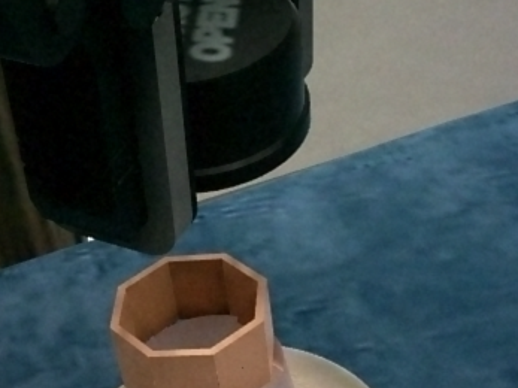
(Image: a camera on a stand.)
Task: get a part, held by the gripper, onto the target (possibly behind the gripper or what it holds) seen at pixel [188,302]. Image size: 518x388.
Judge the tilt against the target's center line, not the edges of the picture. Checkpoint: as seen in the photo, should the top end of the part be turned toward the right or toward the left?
left

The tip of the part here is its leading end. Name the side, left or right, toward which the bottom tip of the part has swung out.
left

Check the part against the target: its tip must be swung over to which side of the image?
Right

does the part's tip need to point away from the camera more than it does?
no

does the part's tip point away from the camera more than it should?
yes

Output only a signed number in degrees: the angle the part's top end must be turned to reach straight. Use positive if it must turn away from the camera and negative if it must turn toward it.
2.6

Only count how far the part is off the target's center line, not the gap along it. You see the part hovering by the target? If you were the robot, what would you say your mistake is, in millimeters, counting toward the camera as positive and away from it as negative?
+1.9 mm

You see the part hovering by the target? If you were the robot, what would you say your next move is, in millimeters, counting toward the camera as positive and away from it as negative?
-1.9 mm

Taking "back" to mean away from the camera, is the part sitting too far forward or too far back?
too far forward

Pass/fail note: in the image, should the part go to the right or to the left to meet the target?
To the left

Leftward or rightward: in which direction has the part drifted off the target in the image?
Rightward

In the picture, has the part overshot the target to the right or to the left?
It has overshot to the right.
